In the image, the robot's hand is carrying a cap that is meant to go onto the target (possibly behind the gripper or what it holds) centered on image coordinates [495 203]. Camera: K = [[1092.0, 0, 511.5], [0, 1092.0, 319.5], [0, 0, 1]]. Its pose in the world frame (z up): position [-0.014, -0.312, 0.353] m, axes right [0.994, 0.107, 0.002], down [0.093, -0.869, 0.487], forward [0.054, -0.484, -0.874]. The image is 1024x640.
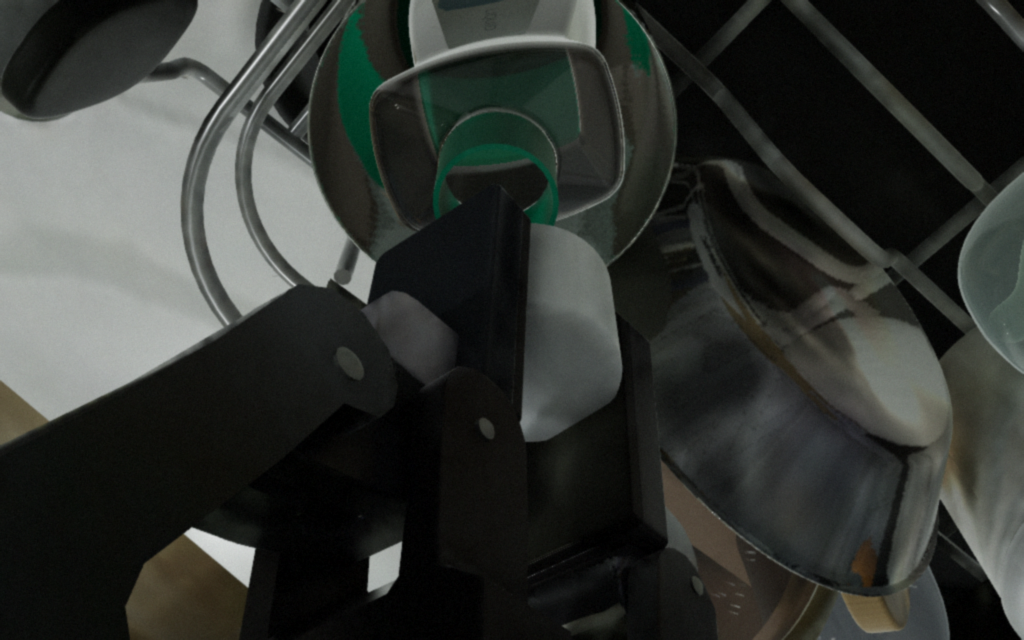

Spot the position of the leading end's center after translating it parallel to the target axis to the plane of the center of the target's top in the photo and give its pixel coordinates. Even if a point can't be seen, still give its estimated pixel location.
[524, 213]
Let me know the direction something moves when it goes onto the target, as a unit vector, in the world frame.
[0.00, 0.00, -1.00]
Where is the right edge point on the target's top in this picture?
[559, 203]
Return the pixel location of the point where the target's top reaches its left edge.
[432, 203]
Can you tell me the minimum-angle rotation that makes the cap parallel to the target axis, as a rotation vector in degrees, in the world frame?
[-8, -2, 0]
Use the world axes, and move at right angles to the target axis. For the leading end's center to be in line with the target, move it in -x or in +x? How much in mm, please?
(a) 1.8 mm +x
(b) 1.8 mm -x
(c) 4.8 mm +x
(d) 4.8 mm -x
d
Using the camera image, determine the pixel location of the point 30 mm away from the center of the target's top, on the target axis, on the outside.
[493, 290]
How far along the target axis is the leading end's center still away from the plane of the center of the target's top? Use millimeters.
27.5 mm
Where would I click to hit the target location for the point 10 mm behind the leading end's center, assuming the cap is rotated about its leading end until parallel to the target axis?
[528, 329]
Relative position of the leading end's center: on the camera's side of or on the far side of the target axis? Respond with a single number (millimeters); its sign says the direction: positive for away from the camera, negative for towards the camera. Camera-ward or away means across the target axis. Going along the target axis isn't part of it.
1.8
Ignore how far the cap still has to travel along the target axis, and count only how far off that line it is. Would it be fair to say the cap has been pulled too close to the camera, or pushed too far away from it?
pushed
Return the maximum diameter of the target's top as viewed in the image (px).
126
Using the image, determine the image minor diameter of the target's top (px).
115
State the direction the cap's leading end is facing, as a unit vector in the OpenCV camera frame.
[-0.02, -0.61, 0.79]
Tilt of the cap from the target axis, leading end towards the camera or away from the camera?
towards
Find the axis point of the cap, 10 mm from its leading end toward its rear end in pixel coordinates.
[529, 338]
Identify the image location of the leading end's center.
[527, 293]
